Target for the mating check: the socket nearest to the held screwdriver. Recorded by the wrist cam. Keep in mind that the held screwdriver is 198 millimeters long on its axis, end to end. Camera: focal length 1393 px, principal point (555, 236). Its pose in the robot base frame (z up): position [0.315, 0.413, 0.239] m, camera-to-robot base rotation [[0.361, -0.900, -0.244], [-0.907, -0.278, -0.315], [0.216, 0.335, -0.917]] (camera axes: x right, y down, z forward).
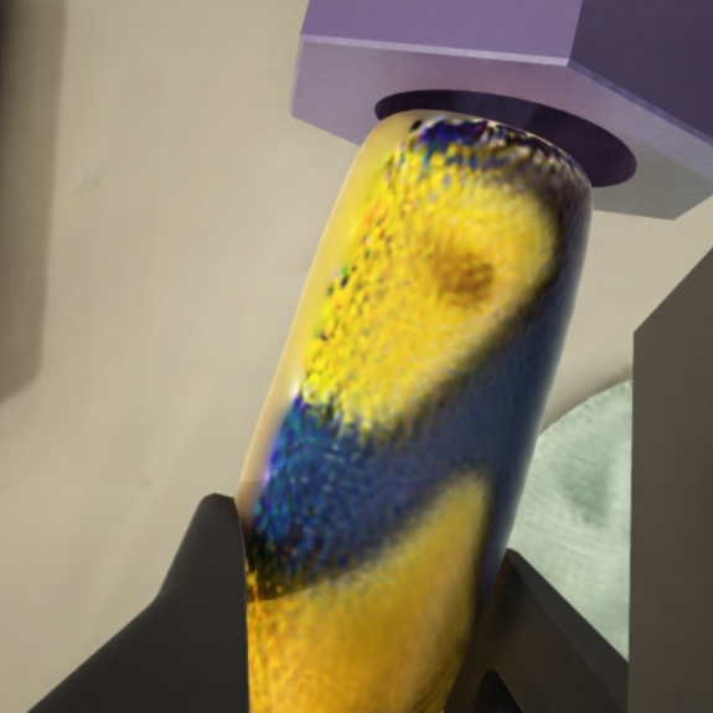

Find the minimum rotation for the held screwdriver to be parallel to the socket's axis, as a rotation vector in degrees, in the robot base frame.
[1, 8, 1]
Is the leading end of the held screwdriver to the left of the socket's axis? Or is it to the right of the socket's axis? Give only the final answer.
left
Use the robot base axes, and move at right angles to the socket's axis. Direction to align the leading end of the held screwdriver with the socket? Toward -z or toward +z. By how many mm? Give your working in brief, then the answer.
Move to the right ≈ 1.7 mm, along [0.13, -0.96, 0.24]
Move away from the viewer ≈ 7.7 mm, along [-0.47, -0.27, -0.84]
z: 1.7 × 0.24 + 7.7 × -0.84 = -6.1 mm
Answer: -z, 6.1 mm
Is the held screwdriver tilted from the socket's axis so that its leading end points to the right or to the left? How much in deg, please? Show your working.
Leading end at (496, 129)
50 mm back along its center line: (367, 550)
If it were straight, that would be at (394, 562)
The difference has a component of 29.2 px to the left
At about 9.12 px/mm, that's 29.2 / 9.12 = 3.2 mm
Its rear end leans asin(3.2 / 50) = 4° that way, so its leading end points to the right
Answer: right, 4°
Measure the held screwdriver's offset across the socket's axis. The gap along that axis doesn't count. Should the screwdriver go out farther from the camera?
Yes
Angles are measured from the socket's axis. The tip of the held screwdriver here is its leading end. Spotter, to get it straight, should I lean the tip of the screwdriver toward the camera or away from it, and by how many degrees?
Away from the camera, 8°
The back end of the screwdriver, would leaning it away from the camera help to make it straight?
No
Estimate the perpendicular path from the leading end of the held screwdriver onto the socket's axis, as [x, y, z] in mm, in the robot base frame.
[-3.4, -3.8, -6.1]
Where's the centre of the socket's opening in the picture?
(509, 141)
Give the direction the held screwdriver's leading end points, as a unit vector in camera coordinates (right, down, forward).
[0.28, -0.95, 0.10]
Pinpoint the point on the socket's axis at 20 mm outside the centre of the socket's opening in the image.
(472, 298)
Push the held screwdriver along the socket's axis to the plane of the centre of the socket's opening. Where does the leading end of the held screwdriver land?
(499, 118)
